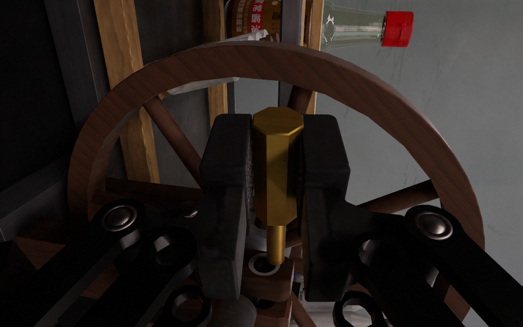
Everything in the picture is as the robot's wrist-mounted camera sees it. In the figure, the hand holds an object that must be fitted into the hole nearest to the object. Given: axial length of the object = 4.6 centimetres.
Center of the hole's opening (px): [264, 264]
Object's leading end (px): [275, 259]
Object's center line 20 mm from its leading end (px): [276, 210]
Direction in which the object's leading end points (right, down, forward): [0.02, 0.77, 0.64]
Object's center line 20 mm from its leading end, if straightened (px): [275, 198]
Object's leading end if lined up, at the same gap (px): [264, 259]
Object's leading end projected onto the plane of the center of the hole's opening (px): [275, 264]

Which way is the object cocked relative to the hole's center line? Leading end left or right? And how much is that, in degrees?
0°

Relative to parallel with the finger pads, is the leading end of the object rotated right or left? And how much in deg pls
0°

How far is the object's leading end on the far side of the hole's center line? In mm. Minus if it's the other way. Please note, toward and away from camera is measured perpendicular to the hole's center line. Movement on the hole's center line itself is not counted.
-0.3

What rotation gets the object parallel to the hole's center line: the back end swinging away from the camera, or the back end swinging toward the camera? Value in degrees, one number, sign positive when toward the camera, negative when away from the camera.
-13
